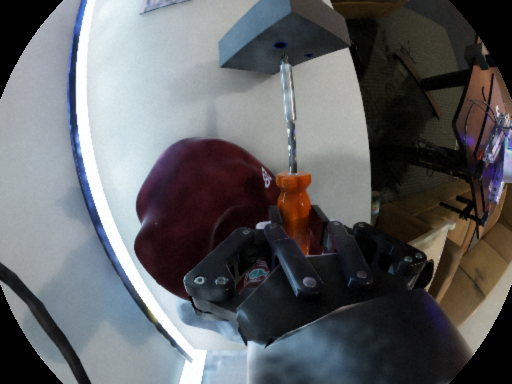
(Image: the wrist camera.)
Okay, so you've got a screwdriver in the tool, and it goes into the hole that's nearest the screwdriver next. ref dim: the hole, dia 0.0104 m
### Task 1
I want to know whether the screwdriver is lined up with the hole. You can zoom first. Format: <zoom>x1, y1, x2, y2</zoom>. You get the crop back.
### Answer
<zoom>220, 10, 320, 110</zoom>
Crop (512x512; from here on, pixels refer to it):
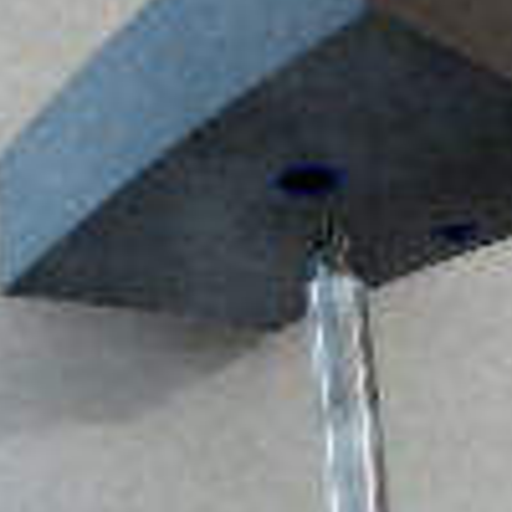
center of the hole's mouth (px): [310, 180]
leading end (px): [328, 220]
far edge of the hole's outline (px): [312, 194]
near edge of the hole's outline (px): [308, 166]
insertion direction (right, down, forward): [-0.07, -0.96, -0.27]
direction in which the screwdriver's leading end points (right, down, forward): [-0.08, -0.96, -0.28]
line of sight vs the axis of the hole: 62°
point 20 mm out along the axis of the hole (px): [322, 284]
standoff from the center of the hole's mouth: 7.3 mm
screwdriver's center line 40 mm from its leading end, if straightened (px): [350, 442]
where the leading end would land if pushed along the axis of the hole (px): [323, 184]

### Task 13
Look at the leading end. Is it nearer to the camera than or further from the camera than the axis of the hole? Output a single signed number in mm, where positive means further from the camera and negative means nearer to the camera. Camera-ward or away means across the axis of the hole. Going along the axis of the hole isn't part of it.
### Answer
+1.9

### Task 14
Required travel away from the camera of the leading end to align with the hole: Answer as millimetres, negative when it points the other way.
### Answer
-1.9
